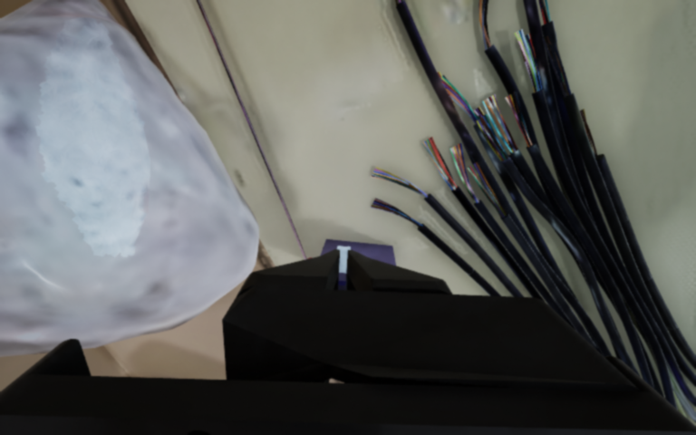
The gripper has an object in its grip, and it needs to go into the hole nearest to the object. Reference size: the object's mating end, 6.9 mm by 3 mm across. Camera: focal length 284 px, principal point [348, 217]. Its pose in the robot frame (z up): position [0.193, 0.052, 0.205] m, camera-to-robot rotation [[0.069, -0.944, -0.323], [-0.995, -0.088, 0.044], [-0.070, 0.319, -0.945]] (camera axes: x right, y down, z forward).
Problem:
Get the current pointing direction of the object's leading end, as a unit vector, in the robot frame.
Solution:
[-1.00, 0.01, 0.01]
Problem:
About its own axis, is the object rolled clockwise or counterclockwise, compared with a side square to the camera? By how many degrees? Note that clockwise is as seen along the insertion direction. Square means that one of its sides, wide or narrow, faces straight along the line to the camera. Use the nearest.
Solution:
Hard to tell from this view: somewhere between 29.0° clockwise and 4.0° counterclockwise. A closer look or another angle would help.
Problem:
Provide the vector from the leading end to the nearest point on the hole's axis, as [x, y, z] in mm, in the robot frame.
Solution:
[0.0, 1.9, -1.5]
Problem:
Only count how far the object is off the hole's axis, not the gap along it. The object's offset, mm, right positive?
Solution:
2 mm
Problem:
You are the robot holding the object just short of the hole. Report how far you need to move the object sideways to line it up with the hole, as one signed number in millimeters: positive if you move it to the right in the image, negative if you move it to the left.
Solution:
-2 mm
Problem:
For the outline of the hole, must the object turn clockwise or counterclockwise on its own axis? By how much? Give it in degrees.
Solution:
Can't tell exactly from this view: probably between 27.0° clockwise and 6.0° counterclockwise. A closer look or another angle would help.
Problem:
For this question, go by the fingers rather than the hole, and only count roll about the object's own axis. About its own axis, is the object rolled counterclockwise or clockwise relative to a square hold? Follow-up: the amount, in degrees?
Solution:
Hard to tell from this view: somewhere between 25.0° clockwise and 8.0° counterclockwise. A closer look or another angle would help.
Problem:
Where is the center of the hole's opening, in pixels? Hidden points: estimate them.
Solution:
[338, 282]
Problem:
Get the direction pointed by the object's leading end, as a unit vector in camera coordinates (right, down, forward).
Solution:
[-0.08, 0.95, 0.32]
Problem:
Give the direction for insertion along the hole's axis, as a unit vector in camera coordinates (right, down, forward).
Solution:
[-0.08, 0.94, 0.32]
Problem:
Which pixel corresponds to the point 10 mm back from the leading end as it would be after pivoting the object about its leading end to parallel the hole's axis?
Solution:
[344, 254]
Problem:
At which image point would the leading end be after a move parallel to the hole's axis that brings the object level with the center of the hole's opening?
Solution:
[341, 284]
